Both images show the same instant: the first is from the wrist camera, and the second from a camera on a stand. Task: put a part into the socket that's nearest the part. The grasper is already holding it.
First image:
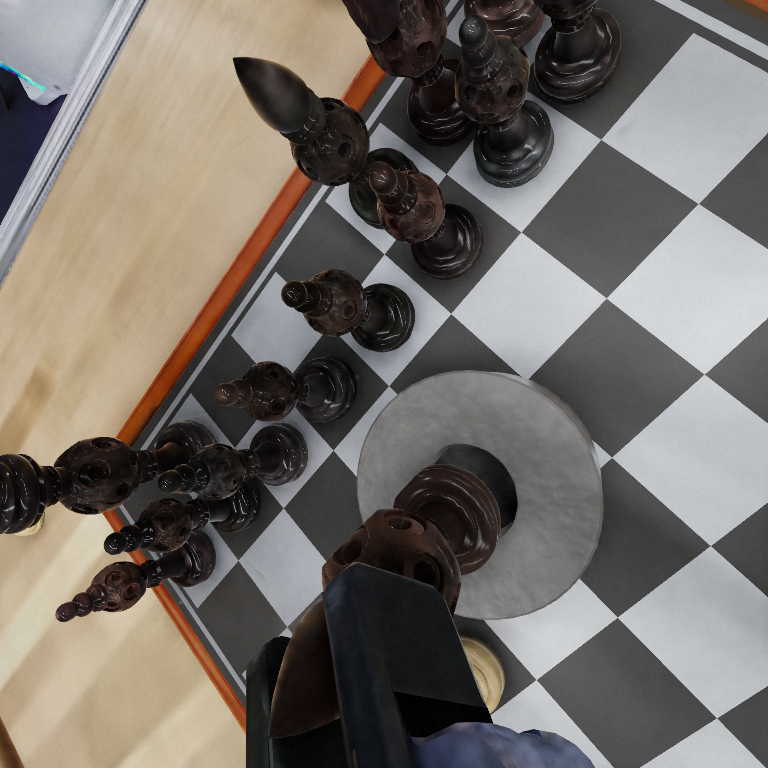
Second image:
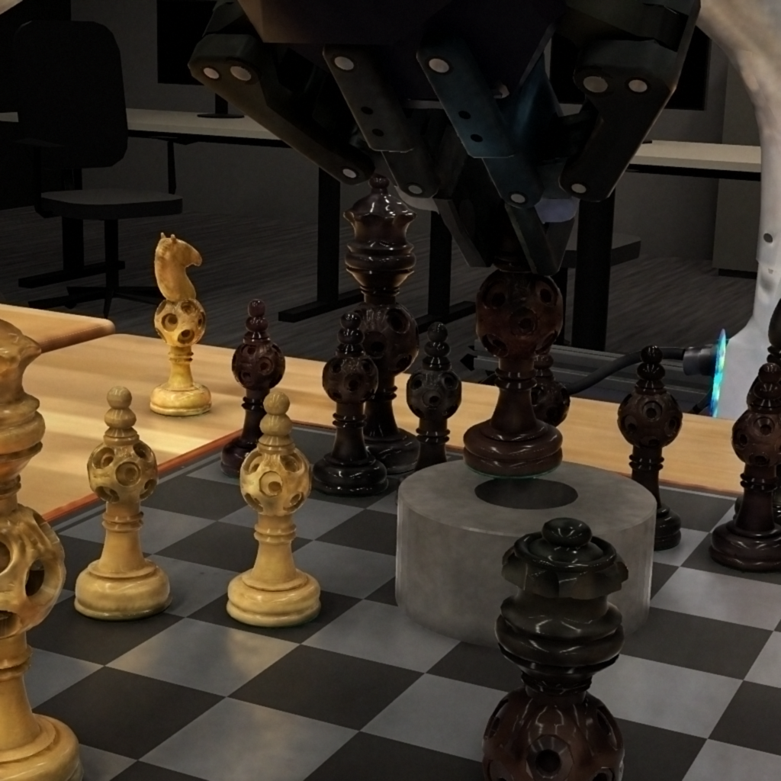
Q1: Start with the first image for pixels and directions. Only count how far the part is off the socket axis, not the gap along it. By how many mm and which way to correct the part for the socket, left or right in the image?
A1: 2.7 mm right
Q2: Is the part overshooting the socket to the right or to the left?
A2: left
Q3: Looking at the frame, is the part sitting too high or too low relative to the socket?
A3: Too low
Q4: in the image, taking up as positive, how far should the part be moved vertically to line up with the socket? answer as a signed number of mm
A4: +4.3 mm
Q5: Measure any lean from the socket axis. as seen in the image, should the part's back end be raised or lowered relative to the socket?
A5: it should be raised.
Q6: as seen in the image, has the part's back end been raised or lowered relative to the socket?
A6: it's been lowered.
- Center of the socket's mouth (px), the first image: [466, 494]
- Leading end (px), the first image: [450, 514]
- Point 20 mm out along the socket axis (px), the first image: [448, 510]
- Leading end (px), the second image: [511, 462]
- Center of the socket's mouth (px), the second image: [526, 492]
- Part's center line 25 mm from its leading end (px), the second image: [514, 384]
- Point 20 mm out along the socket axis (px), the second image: [529, 430]
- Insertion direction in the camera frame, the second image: [-0.03, 0.97, 0.24]
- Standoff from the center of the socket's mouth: 0.0092 m
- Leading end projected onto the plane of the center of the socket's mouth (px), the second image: [510, 491]
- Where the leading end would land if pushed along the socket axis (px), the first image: [458, 507]
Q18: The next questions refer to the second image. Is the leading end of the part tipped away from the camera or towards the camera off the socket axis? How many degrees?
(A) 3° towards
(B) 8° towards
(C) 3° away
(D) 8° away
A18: C
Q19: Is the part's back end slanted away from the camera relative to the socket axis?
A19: No
